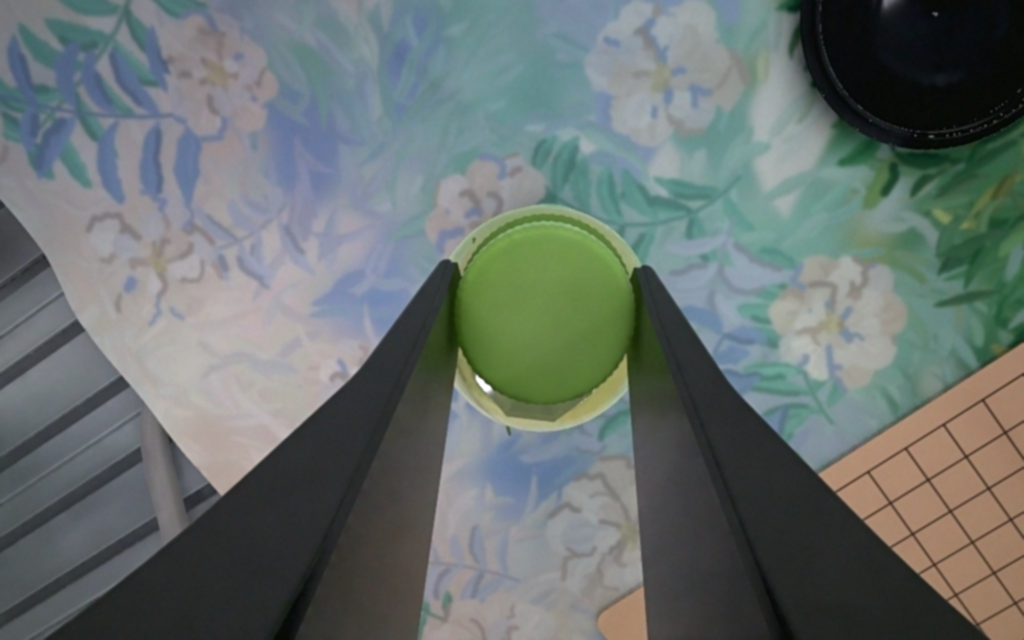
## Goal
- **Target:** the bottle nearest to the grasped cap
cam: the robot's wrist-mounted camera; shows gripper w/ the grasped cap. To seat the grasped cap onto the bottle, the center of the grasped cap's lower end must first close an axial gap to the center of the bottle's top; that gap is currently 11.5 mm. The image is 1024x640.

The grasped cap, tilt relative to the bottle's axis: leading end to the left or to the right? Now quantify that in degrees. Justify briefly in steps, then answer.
Leading end at (544, 301)
10 mm back along its center line: (544, 310)
If it were straight, that would be at (543, 309)
The difference has a component of 0.6 px to the right
At about 5.73 px/mm, that's 0.6 / 5.73 = 0.1 mm
Its back end leans asin(0.1 / 10) = 1° that way, so its leading end points to the left
=> Left, 1 degree

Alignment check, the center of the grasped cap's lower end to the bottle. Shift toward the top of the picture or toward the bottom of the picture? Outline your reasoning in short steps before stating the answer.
Leading end at (544, 301), bottle at (537, 363)
Gap along the axis ≈ 11.5 mm
Pushed straight on, it lands at (545, 293)
Its miss has a component of 69.7 px toward the top of the picture
Scale that way ≈ 4.69 px/mm
Offset = 69.7 / 4.69 = 14.9 mm
=> Down

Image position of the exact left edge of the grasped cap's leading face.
(457, 301)

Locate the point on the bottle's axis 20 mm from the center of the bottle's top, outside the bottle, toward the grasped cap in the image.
(534, 389)

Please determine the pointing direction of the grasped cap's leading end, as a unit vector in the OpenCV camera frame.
[0.05, -0.18, 0.98]

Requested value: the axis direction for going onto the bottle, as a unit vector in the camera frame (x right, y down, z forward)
[0.06, -0.17, 0.98]
